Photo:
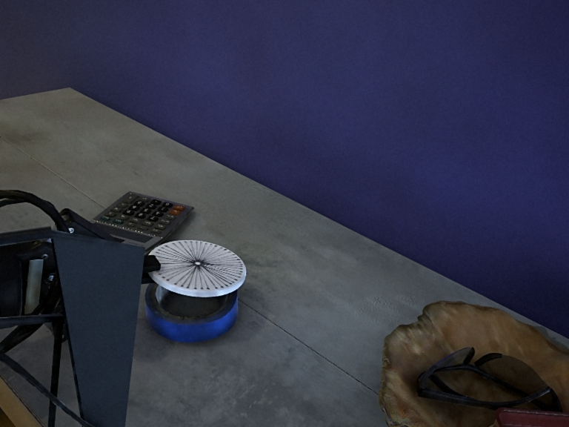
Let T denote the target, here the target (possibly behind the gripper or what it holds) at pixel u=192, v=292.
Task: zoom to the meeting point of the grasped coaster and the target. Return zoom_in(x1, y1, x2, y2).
zoom_in(90, 210, 260, 380)
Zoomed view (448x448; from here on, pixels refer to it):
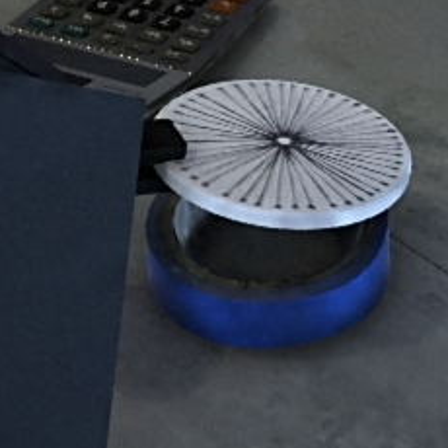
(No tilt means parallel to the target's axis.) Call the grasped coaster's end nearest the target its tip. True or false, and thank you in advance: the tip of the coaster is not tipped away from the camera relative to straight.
True
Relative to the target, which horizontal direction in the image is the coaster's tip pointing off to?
Left
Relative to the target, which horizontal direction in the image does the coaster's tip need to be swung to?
Right
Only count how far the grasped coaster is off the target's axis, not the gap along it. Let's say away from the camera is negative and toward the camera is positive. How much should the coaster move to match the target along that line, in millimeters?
+15.0 mm
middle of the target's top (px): [270, 217]
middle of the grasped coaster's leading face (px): [281, 157]
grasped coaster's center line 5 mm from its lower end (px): [283, 146]
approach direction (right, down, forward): [-0.11, 0.84, 0.53]
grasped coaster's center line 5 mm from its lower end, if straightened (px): [282, 147]
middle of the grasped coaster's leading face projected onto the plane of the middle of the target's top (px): [281, 192]
